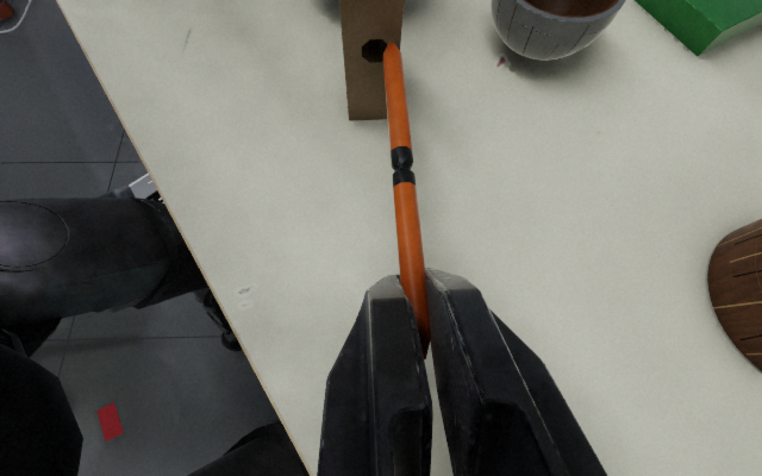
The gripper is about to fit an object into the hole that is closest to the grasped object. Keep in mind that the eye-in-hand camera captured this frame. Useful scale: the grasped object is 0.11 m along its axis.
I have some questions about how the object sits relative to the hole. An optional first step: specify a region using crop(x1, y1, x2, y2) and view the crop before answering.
crop(320, 0, 460, 140)
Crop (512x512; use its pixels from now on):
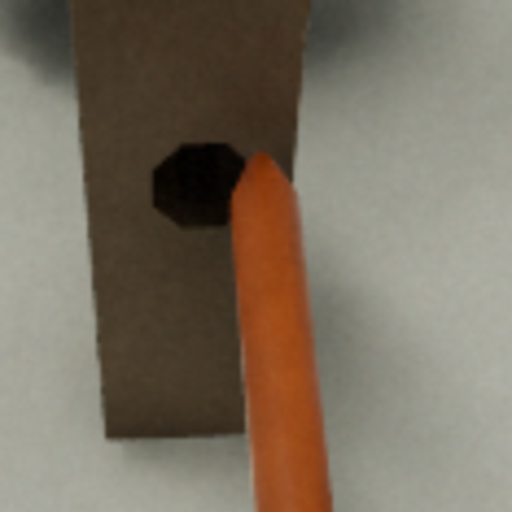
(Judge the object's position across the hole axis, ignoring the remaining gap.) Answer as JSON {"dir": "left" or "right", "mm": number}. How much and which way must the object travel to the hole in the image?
{"dir": "left", "mm": 5.9}
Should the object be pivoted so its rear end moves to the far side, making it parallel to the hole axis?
Yes
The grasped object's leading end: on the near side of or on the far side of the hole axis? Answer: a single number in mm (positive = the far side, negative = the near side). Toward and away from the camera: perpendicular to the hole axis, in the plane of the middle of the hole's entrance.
-4.4
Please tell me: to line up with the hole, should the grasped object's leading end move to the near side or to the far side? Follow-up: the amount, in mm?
4.4 mm to the far side
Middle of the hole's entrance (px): (203, 187)
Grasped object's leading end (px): (260, 164)
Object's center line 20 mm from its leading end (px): (274, 311)
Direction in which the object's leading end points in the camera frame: [-0.05, -0.90, 0.43]
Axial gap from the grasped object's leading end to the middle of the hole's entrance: 2.8 mm
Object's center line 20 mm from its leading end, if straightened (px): (277, 322)
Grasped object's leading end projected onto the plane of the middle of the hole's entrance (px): (258, 144)
